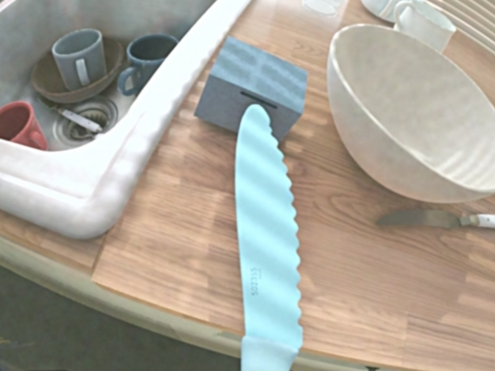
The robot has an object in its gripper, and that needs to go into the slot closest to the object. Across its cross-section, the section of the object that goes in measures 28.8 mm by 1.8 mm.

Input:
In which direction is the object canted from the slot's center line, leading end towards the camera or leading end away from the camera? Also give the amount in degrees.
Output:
2° towards
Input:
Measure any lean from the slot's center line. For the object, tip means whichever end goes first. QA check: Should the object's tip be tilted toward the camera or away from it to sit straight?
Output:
The tip should be tilted 2° away from the camera.
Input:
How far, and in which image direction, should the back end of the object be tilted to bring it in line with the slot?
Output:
12° to the left
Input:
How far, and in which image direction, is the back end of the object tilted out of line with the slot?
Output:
12° to the right
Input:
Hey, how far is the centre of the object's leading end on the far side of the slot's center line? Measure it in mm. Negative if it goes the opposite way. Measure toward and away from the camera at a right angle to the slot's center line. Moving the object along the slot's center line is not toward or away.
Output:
0.2
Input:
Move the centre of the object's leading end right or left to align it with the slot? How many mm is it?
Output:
0.5 mm right
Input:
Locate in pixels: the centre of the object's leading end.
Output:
(256, 105)
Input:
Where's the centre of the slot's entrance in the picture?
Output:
(259, 100)
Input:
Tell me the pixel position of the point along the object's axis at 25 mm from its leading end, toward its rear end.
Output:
(257, 131)
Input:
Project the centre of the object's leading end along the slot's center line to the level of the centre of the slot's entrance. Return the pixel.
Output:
(258, 100)
